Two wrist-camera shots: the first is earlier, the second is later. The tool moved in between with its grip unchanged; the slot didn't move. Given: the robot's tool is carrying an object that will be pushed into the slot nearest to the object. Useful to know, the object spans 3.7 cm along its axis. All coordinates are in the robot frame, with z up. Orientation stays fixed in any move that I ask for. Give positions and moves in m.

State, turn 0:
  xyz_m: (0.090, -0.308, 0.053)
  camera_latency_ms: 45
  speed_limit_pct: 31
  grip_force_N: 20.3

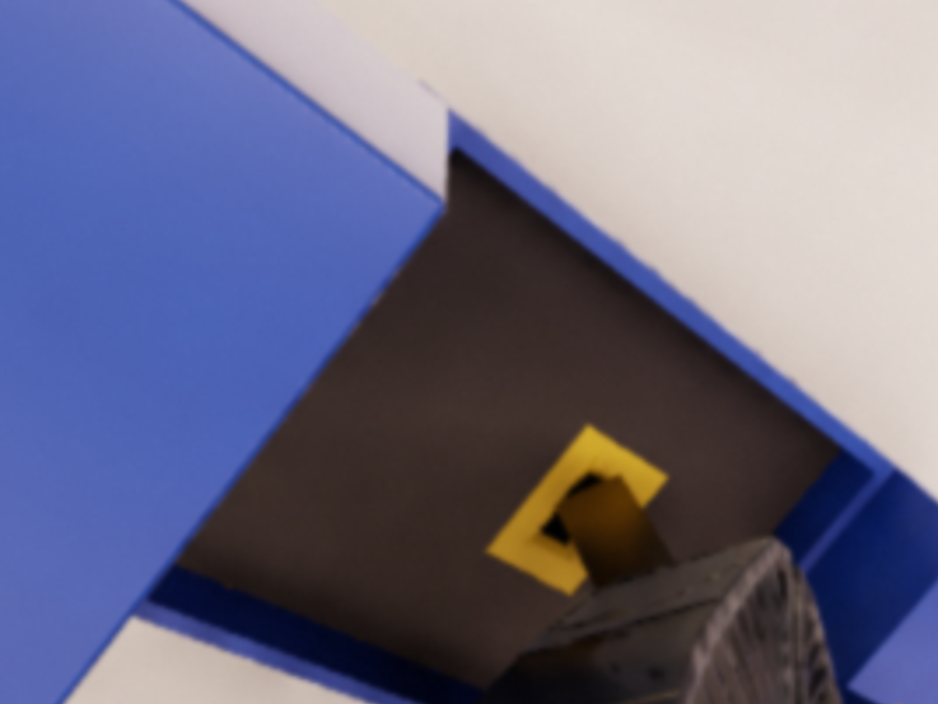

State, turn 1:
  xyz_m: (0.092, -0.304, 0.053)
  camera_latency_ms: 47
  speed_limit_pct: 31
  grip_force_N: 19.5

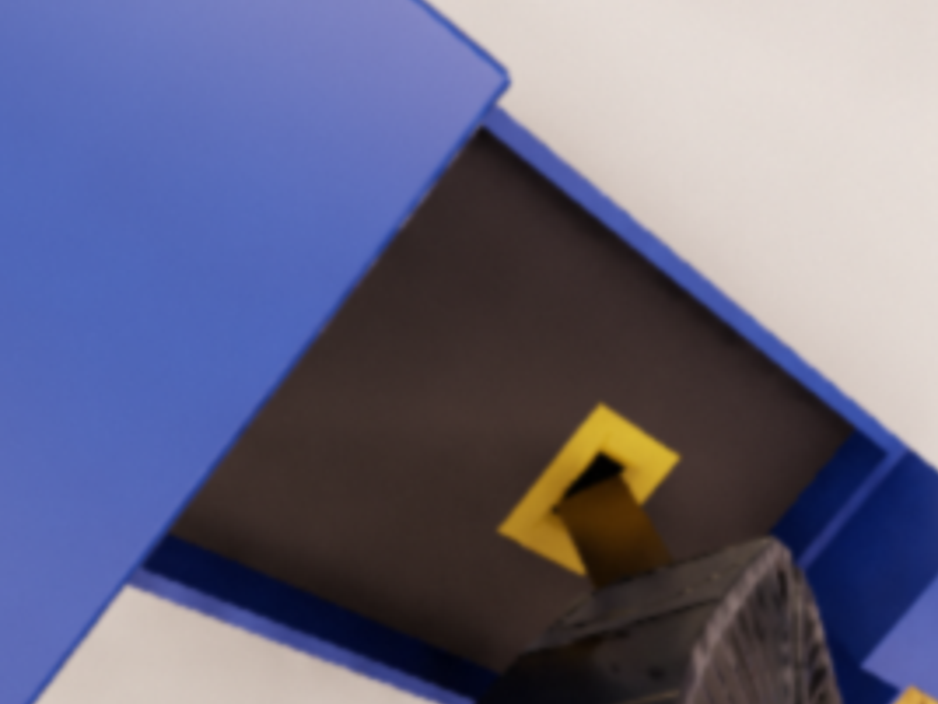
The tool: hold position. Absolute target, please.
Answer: (0.092, -0.304, 0.053)
